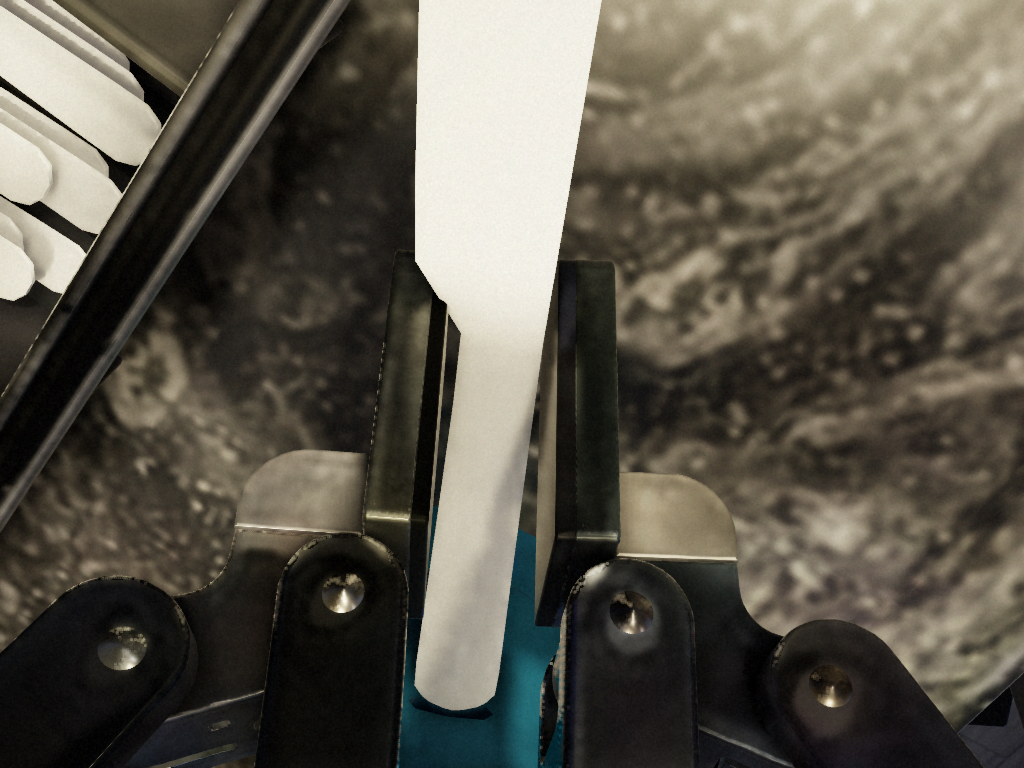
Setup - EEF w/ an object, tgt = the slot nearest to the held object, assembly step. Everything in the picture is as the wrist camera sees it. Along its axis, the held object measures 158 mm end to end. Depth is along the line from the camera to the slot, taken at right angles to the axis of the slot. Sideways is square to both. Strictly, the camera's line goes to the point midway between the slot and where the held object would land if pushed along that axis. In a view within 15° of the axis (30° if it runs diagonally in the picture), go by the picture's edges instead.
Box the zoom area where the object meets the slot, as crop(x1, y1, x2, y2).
crop(380, 530, 570, 720)
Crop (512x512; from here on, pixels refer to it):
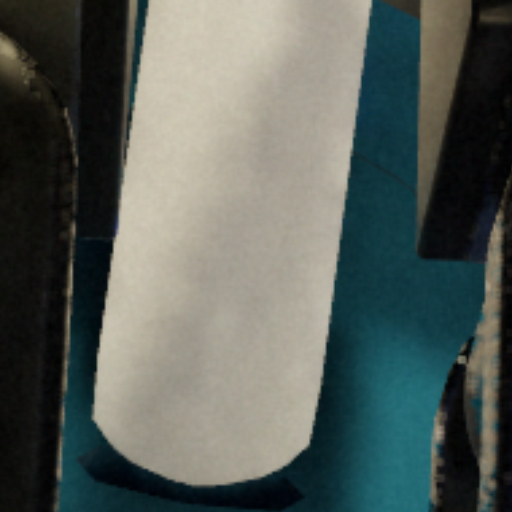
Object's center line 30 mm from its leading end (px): [225, 173]

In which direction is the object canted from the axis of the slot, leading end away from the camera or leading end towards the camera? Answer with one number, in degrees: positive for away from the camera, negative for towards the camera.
-10

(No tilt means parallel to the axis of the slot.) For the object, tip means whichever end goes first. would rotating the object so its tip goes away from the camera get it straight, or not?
yes

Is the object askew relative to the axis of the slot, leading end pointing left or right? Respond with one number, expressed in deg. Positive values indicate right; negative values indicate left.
12

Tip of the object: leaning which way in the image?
Right
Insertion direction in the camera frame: [-0.20, 0.51, 0.84]
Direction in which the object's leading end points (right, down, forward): [-0.08, 0.72, 0.69]
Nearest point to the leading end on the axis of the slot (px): [192, 477]
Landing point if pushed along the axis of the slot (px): [194, 479]
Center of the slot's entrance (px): [189, 481]
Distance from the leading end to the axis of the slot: 0.3 mm
